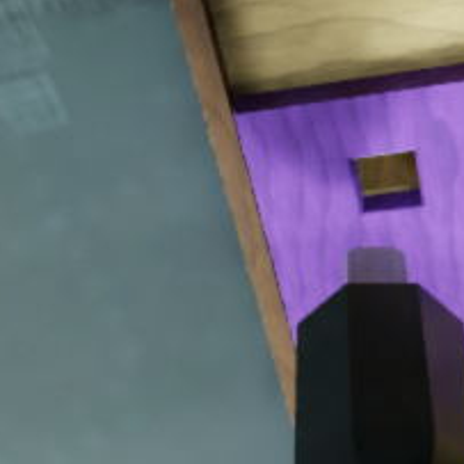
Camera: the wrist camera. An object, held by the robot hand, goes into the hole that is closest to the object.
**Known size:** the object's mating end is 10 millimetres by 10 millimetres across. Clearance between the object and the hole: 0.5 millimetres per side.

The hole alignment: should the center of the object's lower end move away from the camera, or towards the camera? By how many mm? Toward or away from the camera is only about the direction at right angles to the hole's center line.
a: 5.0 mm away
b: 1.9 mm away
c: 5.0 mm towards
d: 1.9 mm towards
c

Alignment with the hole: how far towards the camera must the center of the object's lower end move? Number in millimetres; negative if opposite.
+5.0

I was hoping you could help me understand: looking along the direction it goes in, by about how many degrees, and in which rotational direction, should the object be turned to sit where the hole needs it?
10° counterclockwise

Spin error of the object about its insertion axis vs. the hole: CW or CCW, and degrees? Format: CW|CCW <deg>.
CW 10

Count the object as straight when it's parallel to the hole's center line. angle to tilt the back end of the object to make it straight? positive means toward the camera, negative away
-2°

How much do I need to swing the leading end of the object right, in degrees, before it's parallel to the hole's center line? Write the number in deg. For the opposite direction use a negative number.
+1

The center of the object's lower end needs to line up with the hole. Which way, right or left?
right

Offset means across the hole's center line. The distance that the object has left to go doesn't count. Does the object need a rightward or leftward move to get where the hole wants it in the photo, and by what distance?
Rightward, 3.1 mm

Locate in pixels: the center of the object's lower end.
(373, 263)

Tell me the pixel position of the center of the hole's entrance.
(388, 183)

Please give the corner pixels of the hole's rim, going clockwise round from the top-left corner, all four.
(351, 160), (416, 151), (423, 206), (361, 214)

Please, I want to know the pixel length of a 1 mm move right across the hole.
5.5

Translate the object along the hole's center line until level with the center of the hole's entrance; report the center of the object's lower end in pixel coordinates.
(372, 207)

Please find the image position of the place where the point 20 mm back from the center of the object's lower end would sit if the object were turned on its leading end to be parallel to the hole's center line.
(375, 338)

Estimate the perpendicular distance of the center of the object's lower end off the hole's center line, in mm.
5.9
